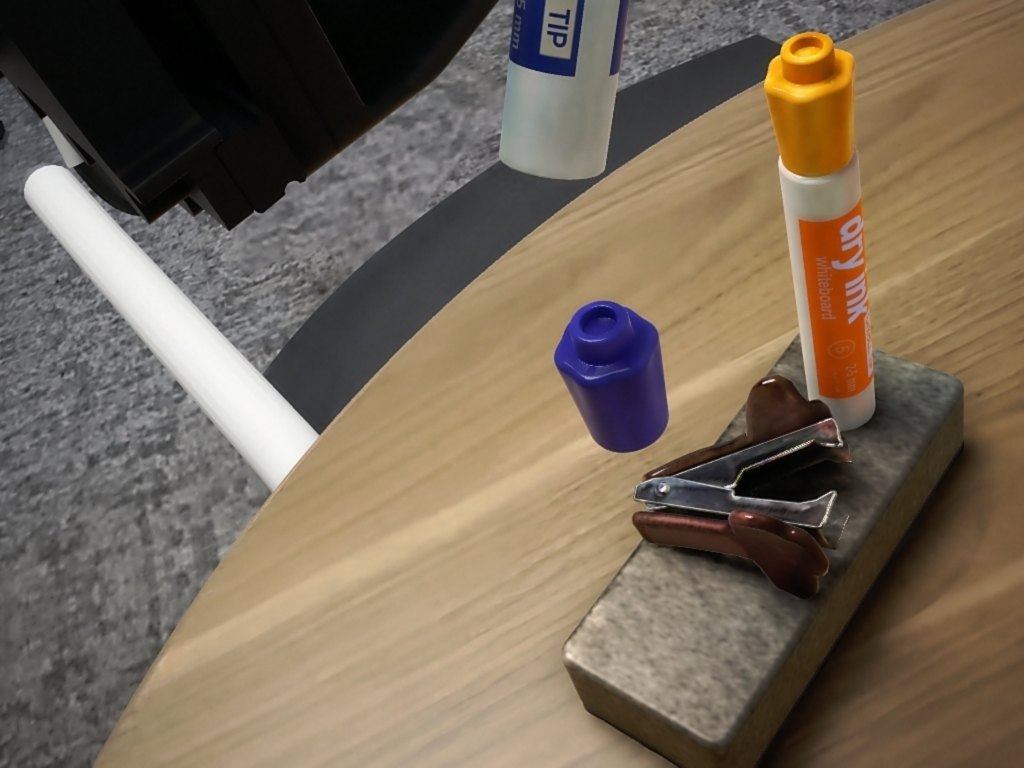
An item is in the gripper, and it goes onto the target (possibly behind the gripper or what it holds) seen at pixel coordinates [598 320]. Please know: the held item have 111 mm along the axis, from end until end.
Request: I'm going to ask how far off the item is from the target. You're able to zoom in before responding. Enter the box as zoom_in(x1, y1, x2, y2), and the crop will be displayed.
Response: zoom_in(330, 0, 820, 490)
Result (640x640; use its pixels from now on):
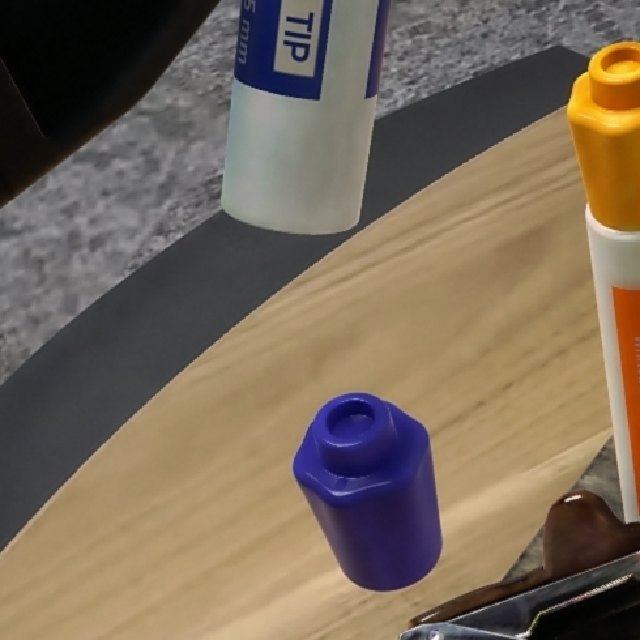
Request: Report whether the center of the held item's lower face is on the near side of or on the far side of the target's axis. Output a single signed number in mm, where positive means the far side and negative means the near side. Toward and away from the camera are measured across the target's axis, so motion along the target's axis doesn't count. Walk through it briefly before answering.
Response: Lower end at (289, 212), target at (350, 418)
Gap along the axis ≈ 30.5 mm
Pushed straight on, it lands at (340, 380)
Its miss has a component of 39.1 px to the far side
Scale that way ≈ 5.06 px/mm
Offset = 39.1 / 5.06 = 7.7 mm
So: +7.7
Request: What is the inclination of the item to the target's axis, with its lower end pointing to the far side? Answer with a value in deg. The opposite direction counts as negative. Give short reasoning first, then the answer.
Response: If it were straight, the item would be seen about 53° from end-on
It's seen about 73° from end-on
Its back end leans 73 - 53 = 20° to the far side, so its lower end points to the near side
So: -20
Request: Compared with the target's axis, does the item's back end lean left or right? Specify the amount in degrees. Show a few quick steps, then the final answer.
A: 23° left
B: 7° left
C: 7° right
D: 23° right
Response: Lower end at (289, 212)
20 mm back along its center line: (310, 51)
If it were straight, that would be at (249, 80)
The difference has a component of 67.2 px right
At about 8.48 px/mm, that's 67.2 / 8.48 = 7.9 mm
Its back end leans asin(7.9 / 20) = 23° that way, so its lower end points left
So: D
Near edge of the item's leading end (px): (306, 235)
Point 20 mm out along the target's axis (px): (317, 312)
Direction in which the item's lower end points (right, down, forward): [-0.11, 0.88, 0.46]
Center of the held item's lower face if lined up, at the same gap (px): (298, 250)
